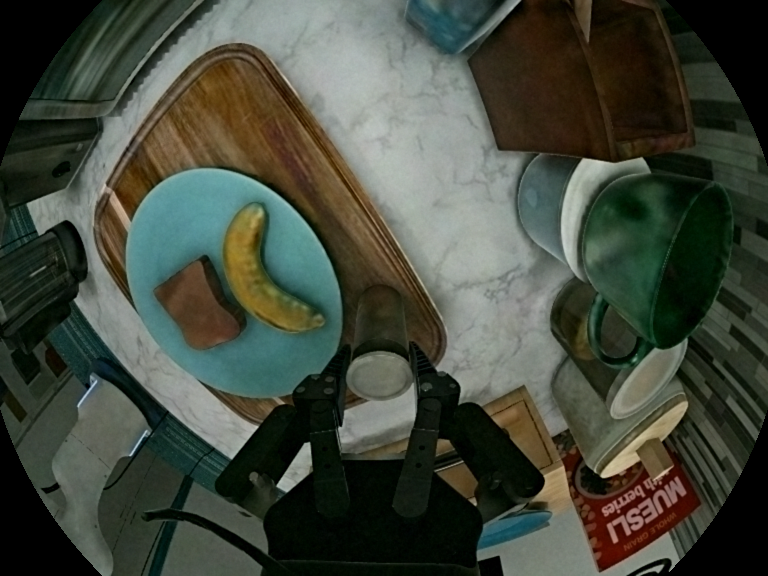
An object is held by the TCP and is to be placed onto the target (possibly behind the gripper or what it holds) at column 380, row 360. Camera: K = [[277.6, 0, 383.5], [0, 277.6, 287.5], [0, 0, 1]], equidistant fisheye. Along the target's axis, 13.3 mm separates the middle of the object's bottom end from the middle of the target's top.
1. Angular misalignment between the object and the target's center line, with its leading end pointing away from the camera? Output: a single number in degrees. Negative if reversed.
-2
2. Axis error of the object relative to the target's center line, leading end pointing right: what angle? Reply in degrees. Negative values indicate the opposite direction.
0
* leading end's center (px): (379, 375)
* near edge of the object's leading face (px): (379, 350)
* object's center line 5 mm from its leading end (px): (379, 380)
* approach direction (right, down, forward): [-0.01, -0.44, 0.90]
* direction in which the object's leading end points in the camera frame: [-0.01, -0.47, 0.88]
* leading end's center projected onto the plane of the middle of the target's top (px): (379, 361)
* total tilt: 2 degrees
